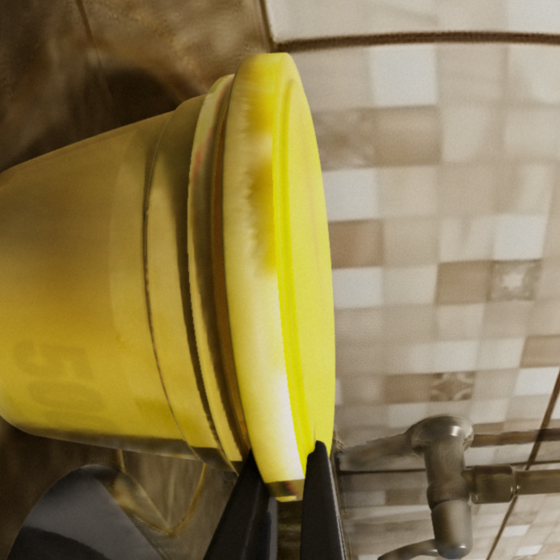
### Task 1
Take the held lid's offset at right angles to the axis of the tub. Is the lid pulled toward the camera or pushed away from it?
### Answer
pulled
